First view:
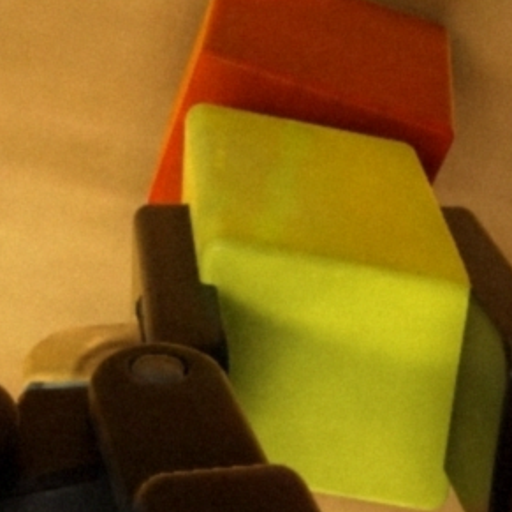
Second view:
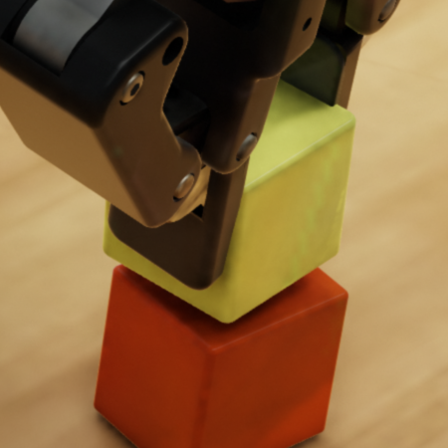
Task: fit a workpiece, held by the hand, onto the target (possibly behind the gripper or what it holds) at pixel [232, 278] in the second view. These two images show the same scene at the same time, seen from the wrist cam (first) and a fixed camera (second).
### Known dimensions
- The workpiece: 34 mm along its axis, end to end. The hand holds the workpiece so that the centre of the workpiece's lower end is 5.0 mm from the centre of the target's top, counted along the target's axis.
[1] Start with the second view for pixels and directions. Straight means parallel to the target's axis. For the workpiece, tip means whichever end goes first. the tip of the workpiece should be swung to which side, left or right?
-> left
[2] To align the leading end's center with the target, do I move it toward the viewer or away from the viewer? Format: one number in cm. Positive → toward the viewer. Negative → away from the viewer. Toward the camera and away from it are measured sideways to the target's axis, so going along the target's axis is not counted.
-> 0.06
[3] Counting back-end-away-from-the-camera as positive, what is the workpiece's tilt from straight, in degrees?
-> -10 degrees
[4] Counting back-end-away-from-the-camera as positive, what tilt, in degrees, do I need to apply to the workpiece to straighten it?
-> 10 degrees
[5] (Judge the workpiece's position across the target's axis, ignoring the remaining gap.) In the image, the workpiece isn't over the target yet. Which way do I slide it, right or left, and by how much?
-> Right, 2.8 mm
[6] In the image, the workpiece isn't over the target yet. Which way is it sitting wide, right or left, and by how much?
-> Left, 2.8 mm
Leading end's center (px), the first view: (293, 224)
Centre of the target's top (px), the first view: (290, 184)
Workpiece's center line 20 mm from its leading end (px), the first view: (314, 311)
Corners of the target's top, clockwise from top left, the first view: (201, 45), (459, 133), (372, 314), (134, 231)
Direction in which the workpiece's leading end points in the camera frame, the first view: [0.02, -0.44, 0.90]
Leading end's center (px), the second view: (221, 251)
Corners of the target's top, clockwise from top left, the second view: (110, 263), (252, 208), (354, 292), (211, 352)
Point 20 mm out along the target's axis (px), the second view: (247, 188)
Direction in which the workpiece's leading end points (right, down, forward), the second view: [-0.11, 0.69, 0.72]
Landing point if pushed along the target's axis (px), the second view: (217, 274)
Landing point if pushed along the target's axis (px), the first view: (295, 203)
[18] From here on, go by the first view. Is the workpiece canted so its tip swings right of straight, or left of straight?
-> Left
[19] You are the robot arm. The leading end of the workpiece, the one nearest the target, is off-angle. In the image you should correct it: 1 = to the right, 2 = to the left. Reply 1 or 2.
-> 1
